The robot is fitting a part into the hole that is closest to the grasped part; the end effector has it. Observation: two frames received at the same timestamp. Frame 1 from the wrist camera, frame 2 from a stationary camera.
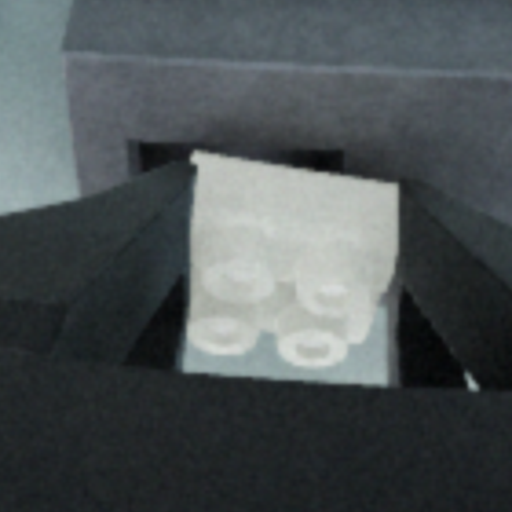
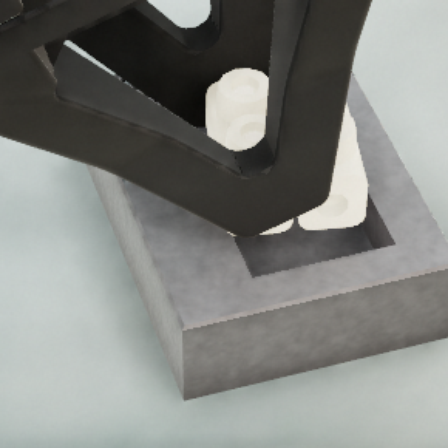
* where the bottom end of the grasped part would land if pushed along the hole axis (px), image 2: (283, 182)
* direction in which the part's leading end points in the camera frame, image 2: [0.03, 0.70, 0.71]
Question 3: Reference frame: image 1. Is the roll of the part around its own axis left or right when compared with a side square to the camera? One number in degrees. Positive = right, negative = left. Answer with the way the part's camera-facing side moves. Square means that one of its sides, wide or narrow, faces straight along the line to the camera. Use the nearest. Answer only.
10
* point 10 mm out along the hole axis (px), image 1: (231, 276)
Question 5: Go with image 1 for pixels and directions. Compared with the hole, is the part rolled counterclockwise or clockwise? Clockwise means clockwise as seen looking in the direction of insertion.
clockwise
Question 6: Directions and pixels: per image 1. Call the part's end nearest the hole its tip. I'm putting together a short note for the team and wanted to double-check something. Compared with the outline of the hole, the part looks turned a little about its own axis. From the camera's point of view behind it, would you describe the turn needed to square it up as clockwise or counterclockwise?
Counterclockwise
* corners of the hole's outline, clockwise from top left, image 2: (200, 167), (337, 136), (396, 244), (252, 277)
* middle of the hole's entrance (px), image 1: (236, 209)
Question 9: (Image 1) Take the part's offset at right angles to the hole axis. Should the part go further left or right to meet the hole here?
left
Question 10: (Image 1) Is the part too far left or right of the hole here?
right
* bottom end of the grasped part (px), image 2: (283, 177)
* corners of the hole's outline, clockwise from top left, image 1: (125, 139), (348, 151), (338, 270), (136, 260)
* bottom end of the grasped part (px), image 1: (281, 216)
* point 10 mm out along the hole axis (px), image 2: (297, 155)
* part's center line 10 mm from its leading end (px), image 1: (278, 284)
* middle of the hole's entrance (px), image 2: (296, 205)
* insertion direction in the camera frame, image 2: [0.04, 0.70, 0.71]
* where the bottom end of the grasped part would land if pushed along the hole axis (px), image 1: (281, 210)
